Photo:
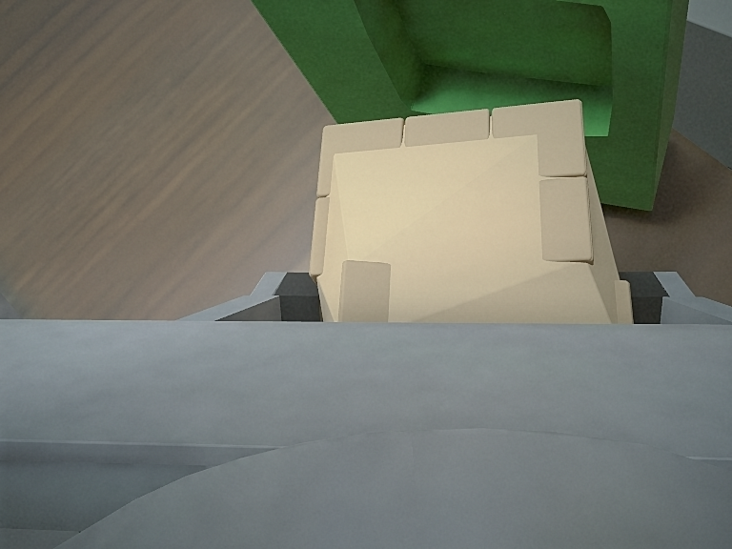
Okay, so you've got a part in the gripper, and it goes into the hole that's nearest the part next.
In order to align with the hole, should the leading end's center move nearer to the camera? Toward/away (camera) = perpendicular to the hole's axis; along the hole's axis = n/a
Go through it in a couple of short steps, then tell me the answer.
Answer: Leading end at (464, 180), hole at (488, 68)
Gap along the axis ≈ 29.5 mm
Pushed straight in, it lands at (495, 72)
Its miss has a component of 2.8 px further from the camera
Scale that way ≈ 2.03 px/mm
Offset = 2.8 / 2.03 = 1.4 mm
Answer: Yes

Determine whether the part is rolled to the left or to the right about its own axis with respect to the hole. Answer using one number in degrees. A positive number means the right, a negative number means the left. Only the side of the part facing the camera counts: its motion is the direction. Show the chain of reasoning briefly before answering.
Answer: Across its leading end, its midline runs from (354, 189) to (581, 170)
Matched to the hole, that would run from (355, 191) to (581, 168)
So it's rolled about 2° to the right
Answer: +2

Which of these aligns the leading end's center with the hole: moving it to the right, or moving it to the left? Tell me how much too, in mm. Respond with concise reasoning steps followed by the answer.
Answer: Leading end at (464, 180), hole at (488, 68)
Gap along the axis ≈ 29.5 mm
Pushed straight in, it lands at (495, 72)
Its miss has a component of 8.0 px to the right
Scale that way ≈ 4.05 px/mm
Offset = 8.0 / 4.05 = 2.0 mm
Answer: Left, 2.0 mm

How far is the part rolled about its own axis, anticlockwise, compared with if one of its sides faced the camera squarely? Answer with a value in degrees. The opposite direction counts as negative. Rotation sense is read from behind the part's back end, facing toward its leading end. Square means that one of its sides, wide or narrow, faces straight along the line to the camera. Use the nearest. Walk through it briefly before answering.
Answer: Across its leading end, its midline runs from (354, 189) to (581, 170)
Square to the camera, that would run from (351, 181) to (580, 178)
So it's rolled about 8° anticlockwise
Answer: +8

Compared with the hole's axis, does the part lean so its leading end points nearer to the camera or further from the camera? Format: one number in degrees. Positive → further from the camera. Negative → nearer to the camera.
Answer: +12

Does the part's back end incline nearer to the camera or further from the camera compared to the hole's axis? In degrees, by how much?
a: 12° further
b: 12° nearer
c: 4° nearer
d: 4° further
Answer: b
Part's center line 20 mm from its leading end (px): (463, 254)
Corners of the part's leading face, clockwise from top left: (322, 124), (581, 97), (581, 226), (379, 239)
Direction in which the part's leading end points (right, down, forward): [0.06, -0.91, 0.42]
